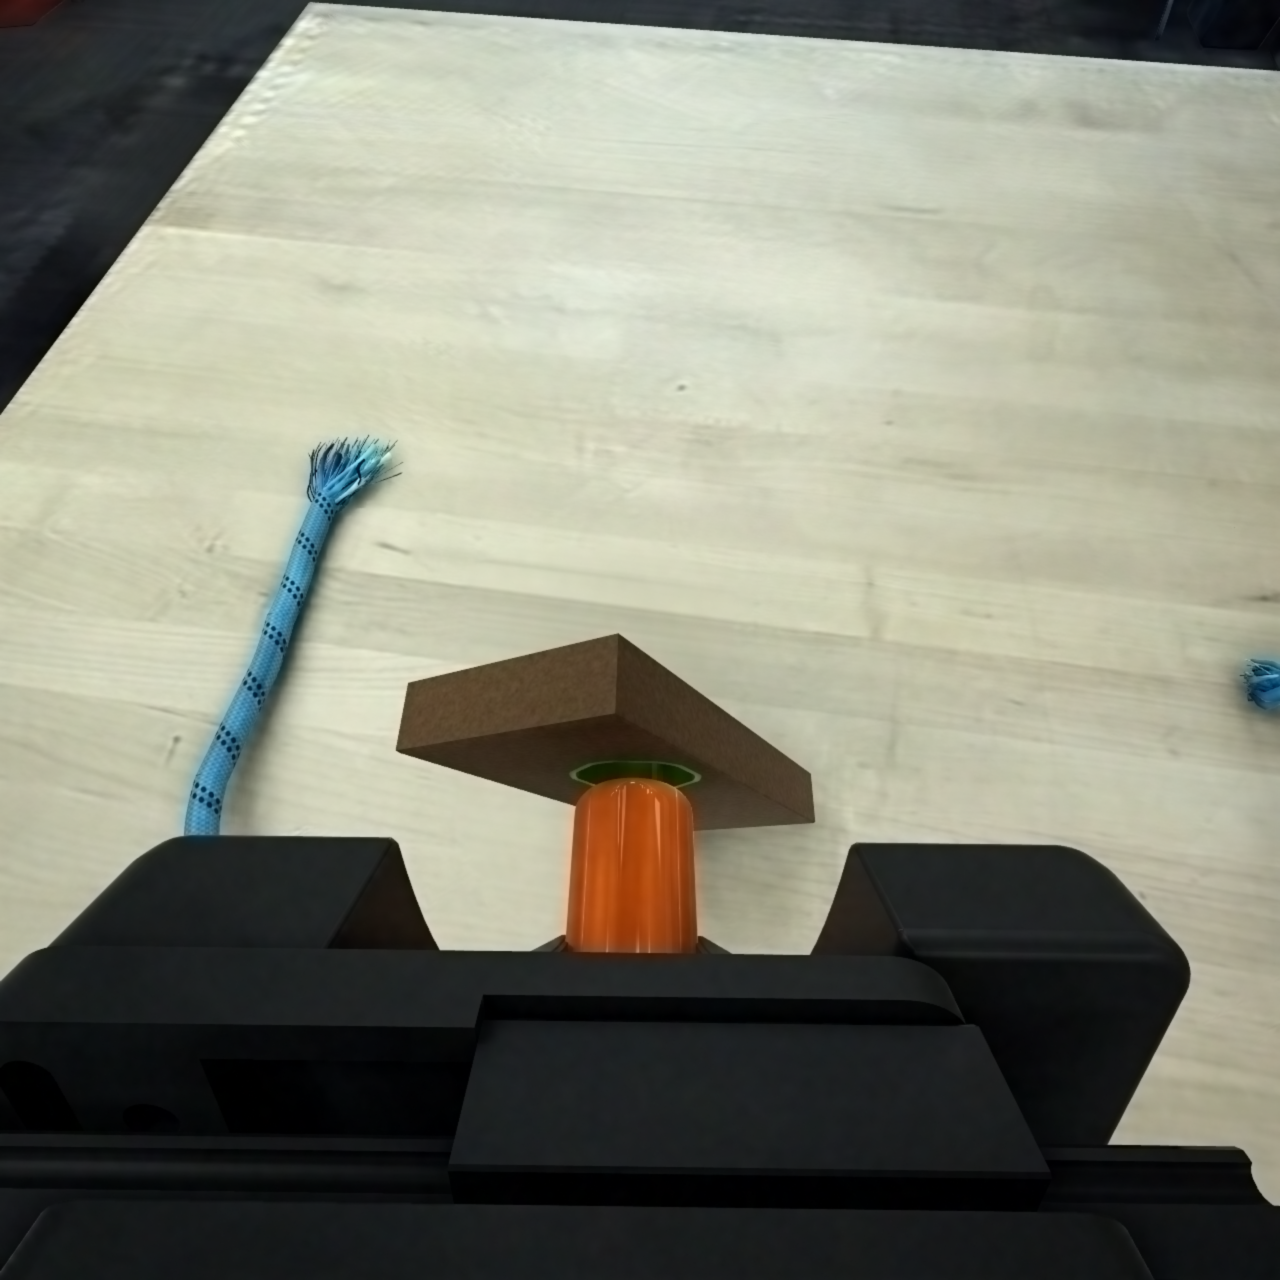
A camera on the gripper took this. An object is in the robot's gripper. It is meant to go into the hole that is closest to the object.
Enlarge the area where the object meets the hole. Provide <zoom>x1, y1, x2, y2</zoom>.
<zoom>450, 660, 800, 1010</zoom>
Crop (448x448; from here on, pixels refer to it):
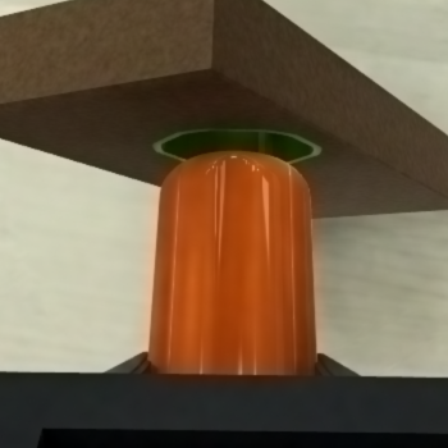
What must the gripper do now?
Tilt the object's back end 10° farther from the camera, pivoting on its leading end. Shift the object 20 mm farther from the camera. Then slide it straight in.
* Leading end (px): (235, 170)
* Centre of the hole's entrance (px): (237, 149)
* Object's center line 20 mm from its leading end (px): (233, 273)
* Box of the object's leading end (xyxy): [172, 144, 298, 192]
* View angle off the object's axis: 68°
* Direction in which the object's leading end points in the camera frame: [0.01, -0.81, 0.58]
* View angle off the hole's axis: 77°
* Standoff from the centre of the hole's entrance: 9 mm
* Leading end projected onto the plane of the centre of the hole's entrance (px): (236, 126)
